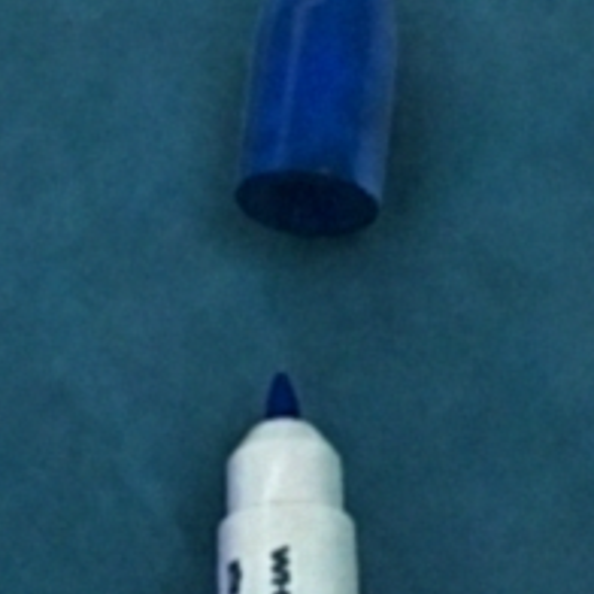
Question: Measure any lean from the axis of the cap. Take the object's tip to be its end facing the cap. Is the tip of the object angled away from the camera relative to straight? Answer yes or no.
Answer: yes

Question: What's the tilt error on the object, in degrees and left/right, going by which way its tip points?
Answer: 7° left

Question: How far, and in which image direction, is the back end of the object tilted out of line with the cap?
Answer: 7° to the right

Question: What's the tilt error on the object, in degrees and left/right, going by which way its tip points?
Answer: 7° left

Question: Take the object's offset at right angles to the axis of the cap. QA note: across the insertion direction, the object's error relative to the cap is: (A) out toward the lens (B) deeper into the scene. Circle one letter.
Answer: A

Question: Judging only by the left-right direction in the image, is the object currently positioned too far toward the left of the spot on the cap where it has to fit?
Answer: Yes

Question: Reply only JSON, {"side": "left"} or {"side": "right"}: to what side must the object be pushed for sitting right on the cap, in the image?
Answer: {"side": "right"}

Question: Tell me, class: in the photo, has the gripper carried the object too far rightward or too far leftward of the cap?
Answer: It has carried it too far leftward.
